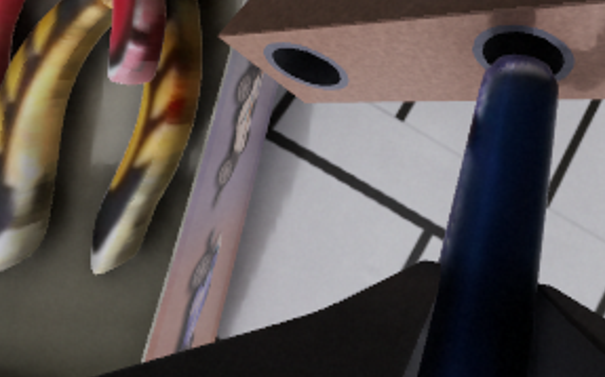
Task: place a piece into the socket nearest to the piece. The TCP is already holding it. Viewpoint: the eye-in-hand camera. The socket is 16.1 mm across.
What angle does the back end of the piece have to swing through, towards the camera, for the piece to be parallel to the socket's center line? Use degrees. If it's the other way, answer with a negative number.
+5.0

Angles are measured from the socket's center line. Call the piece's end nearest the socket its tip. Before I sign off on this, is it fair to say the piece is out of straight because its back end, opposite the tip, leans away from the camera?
Yes
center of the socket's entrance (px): (522, 57)
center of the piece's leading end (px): (524, 63)
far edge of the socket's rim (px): (518, 78)
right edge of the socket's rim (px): (563, 65)
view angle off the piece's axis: 62.4°
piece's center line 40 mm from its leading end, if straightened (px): (473, 334)
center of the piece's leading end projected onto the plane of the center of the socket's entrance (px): (524, 59)
